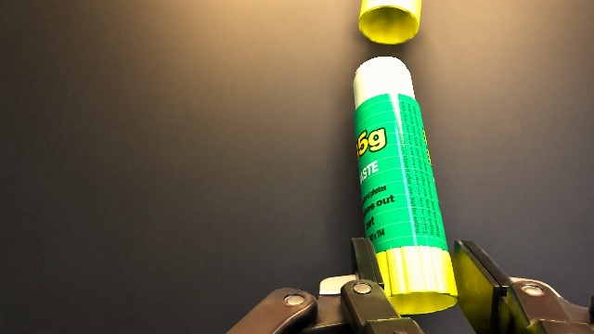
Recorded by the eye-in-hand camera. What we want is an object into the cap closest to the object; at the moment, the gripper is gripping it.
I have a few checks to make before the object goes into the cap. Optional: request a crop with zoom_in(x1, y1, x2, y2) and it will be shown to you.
zoom_in(190, 0, 510, 320)
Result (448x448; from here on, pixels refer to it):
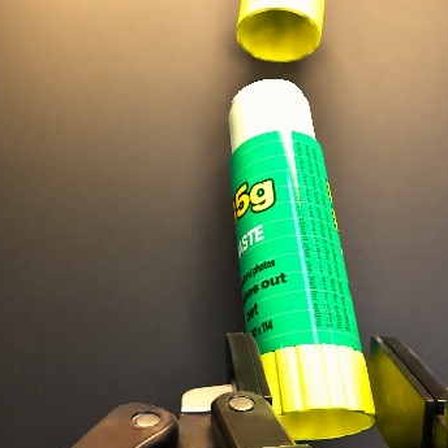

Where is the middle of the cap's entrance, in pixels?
[277, 36]

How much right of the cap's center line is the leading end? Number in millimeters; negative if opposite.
-0.3

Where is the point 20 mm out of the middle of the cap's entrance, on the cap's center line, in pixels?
[271, 82]

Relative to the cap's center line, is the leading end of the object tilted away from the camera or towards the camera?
Away

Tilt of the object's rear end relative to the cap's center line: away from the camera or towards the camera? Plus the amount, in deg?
Towards, 10°

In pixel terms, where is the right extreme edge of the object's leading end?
[303, 102]

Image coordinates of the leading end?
[266, 104]

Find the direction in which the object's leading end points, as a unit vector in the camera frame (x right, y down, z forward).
[-0.01, -0.85, 0.53]

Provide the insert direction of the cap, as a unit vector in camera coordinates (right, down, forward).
[0.19, -0.92, 0.35]

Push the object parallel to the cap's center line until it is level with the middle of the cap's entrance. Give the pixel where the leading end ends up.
[277, 35]

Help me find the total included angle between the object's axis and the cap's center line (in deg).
16°
